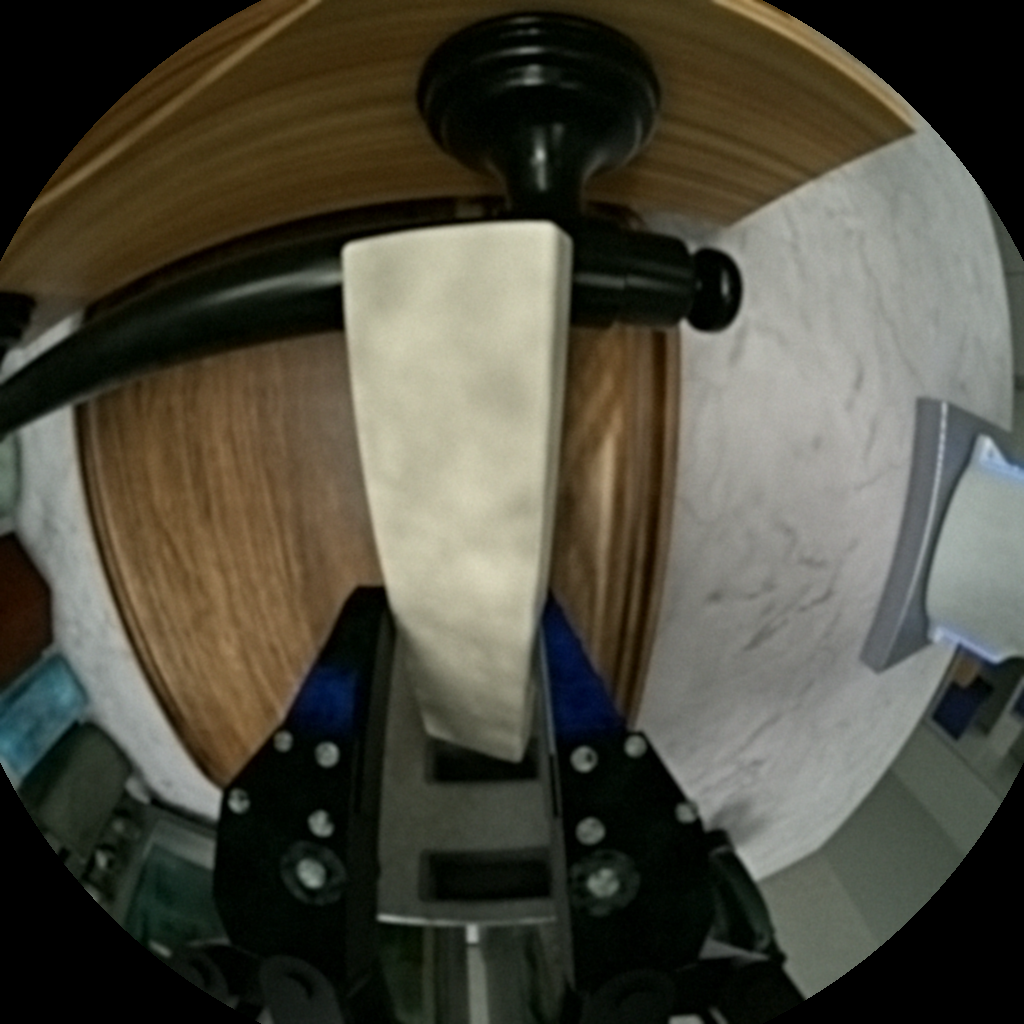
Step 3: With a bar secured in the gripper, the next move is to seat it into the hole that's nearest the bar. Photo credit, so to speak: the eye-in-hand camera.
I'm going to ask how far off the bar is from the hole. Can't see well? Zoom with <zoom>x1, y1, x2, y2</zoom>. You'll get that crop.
<zoom>220, 370, 760, 910</zoom>
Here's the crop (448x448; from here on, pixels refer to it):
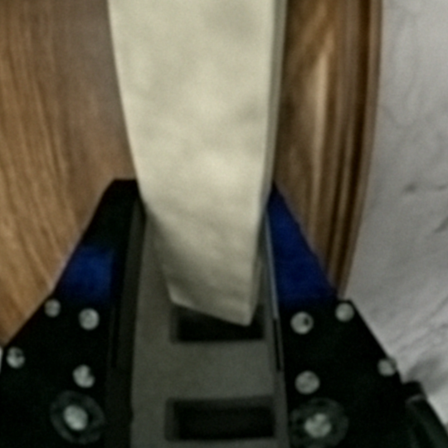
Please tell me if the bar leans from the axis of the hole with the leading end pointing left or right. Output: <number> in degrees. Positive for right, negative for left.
0
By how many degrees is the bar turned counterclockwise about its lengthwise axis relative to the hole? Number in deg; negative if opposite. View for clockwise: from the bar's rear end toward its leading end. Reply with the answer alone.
-22
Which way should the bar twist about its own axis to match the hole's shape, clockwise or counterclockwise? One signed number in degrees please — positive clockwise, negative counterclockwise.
-22
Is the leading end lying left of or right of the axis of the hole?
Left
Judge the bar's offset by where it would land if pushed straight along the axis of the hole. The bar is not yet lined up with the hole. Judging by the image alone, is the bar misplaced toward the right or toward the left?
Toward the left
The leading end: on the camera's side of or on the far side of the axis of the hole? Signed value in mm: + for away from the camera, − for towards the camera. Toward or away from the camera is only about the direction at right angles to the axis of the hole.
6.3
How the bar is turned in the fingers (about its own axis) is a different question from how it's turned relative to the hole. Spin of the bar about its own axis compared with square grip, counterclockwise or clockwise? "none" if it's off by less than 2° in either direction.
Clockwise
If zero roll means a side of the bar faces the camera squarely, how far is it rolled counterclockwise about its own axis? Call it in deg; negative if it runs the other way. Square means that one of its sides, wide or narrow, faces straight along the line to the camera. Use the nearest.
-26
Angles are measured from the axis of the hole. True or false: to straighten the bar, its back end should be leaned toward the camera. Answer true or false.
false
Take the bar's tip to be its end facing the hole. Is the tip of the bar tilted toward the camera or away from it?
away
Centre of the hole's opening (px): (219, 324)
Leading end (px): (213, 302)
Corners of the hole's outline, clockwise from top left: (177, 309), (261, 306), (265, 338), (175, 341)
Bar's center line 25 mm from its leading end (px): (210, 268)
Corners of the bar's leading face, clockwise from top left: (183, 278), (257, 301), (248, 327), (171, 301)
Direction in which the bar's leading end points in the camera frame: [-0.02, 0.85, 0.52]
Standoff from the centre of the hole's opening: 7.1 mm
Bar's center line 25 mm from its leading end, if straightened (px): (209, 264)
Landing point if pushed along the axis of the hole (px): (214, 311)
